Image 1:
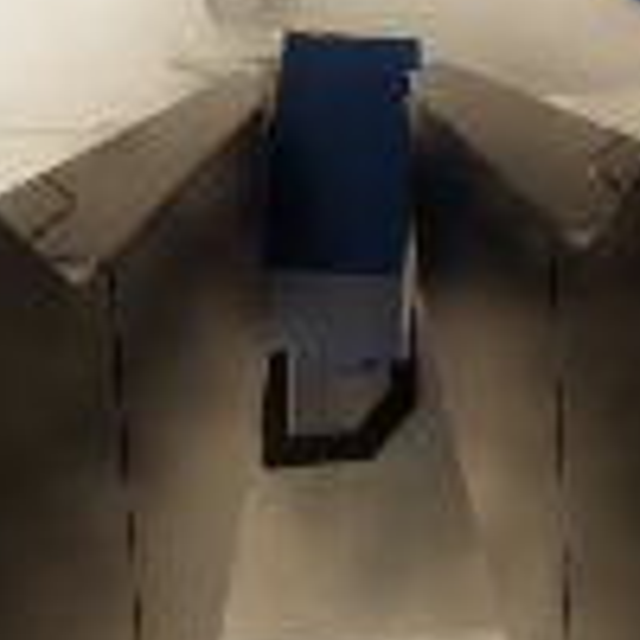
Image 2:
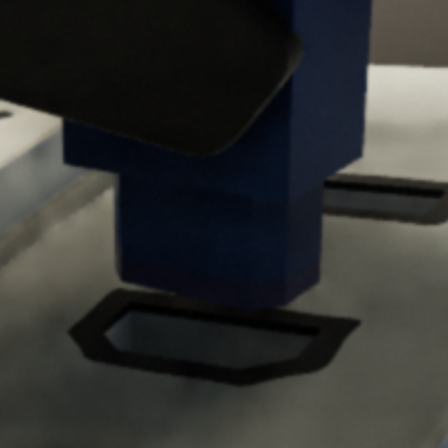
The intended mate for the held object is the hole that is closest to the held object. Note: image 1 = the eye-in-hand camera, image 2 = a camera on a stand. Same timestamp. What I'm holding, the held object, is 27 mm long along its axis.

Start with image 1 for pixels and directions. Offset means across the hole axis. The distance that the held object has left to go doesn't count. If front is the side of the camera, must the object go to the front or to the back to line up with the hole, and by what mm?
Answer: To the front, 1.5 mm.
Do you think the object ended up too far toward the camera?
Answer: No
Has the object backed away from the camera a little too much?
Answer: Yes
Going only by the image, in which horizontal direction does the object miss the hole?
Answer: Rightward
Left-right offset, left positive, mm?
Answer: -2.0 mm
